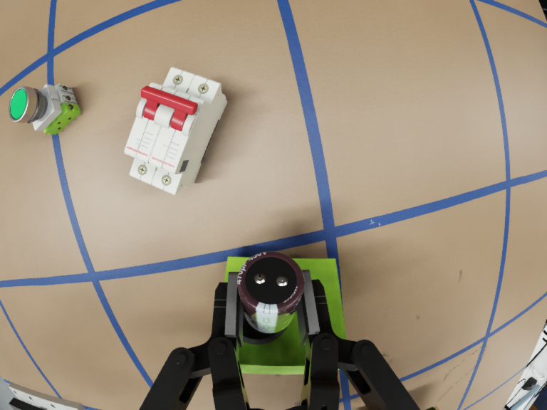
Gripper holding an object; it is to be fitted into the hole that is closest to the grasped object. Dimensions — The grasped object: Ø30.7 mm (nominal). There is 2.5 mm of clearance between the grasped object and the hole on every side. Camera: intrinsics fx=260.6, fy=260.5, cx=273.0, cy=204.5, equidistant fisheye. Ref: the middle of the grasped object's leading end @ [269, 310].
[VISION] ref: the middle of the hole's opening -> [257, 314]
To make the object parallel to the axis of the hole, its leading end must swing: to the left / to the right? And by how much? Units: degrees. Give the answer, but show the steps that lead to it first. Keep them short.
Leading end at [269, 310]
50 mm back along its center line: [271, 280]
If it were straight, that would be at [269, 268]
The difference has a component of 0.5 px to the right
At about 2.2 px/mm, that's 0.5 / 2.2 = 0.2 mm
Its tail end leans asin(0.2 / 50) = 0° that way
Final answer: 0°
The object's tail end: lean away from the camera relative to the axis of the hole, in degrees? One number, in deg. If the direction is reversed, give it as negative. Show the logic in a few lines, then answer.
Leading end at [269, 310]
50 mm back along its center line: [271, 280]
If it were straight, that would be at [269, 268]
The difference has a component of 11.0 px nearer to the camera
At about 1.87 px/mm, that's 11.0 / 1.87 = 5.9 mm
Its tail end leans asin(5.9 / 50) = 7° that way, so its leading end points further from the camera
Final answer: -7
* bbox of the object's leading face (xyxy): [244, 287, 293, 333]
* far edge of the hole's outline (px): [256, 290]
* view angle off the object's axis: 16°
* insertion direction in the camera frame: [-0.02, 0.72, 0.70]
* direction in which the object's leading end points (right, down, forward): [-0.03, 0.63, 0.78]
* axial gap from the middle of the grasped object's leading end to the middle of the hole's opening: 11.9 mm
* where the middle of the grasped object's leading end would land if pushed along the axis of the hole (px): [269, 316]
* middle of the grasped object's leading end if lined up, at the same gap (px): [256, 307]
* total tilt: 7°
